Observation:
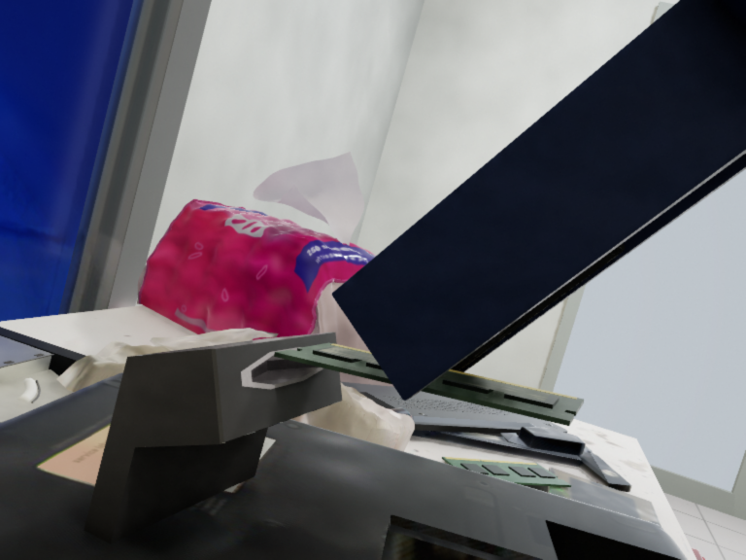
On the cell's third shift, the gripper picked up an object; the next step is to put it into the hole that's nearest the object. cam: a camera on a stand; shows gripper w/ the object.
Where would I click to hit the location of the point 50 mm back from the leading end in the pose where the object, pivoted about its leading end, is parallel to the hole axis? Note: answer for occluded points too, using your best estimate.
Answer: (508, 331)
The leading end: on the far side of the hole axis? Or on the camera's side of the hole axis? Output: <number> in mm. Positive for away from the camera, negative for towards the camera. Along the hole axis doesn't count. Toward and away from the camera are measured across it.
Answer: 6.3
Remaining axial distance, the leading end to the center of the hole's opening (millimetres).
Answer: 1.1 mm
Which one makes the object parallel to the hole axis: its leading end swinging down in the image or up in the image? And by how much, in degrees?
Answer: down, 16°
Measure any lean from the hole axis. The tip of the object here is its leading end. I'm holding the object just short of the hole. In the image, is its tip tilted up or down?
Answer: Up
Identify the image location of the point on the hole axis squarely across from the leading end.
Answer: (292, 366)
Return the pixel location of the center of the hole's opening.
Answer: (288, 366)
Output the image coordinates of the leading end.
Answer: (303, 349)
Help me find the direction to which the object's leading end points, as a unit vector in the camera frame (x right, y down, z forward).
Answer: [-0.92, -0.17, 0.36]
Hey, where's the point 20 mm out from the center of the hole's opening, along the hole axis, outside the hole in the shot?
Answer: (367, 360)
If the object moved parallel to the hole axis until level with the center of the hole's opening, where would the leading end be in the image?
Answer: (299, 349)
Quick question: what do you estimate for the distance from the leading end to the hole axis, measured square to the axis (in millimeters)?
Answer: 7.4 mm
